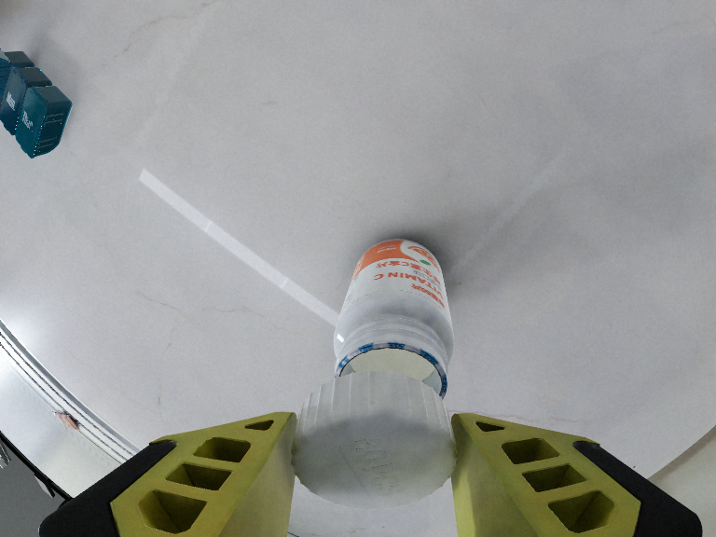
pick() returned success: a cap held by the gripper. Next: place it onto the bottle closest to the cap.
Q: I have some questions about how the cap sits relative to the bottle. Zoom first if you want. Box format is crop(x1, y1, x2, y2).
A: crop(190, 270, 450, 530)
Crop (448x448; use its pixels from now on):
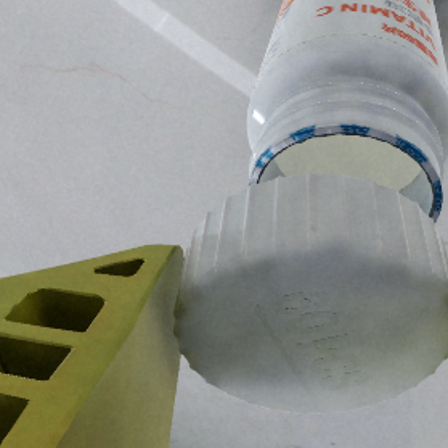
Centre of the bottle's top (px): [344, 204]
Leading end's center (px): [315, 273]
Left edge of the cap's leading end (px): [185, 265]
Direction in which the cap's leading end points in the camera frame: [0.02, -0.35, 0.94]
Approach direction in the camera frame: [0.13, -0.42, 0.90]
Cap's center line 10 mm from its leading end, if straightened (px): [309, 322]
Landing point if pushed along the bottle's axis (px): [324, 205]
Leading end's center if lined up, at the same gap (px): [338, 272]

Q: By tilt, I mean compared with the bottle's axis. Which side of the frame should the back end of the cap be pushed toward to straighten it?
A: Left

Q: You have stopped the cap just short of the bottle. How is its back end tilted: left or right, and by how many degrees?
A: Right, 6°

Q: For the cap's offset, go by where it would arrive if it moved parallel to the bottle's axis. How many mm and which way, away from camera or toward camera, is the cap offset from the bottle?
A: 0.8 mm away from the camera.

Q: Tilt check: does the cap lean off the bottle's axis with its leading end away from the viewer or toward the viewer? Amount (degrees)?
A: 5 deg away

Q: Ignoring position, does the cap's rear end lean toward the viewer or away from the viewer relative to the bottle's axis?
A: Toward
